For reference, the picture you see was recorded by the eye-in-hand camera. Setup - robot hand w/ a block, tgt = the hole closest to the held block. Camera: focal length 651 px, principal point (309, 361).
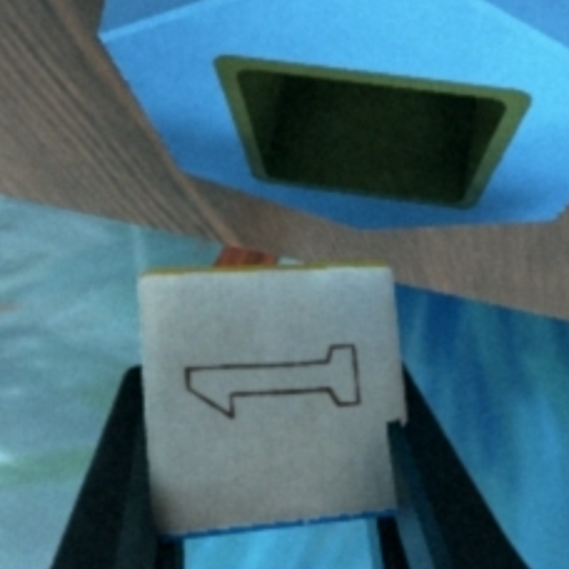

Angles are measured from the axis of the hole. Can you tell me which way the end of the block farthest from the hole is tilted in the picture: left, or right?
Right
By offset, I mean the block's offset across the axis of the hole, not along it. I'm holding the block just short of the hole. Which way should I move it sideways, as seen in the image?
Right.
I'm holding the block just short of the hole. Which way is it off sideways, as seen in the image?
Left.
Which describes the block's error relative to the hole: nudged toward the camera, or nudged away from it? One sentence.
It's nudged away from the camera.
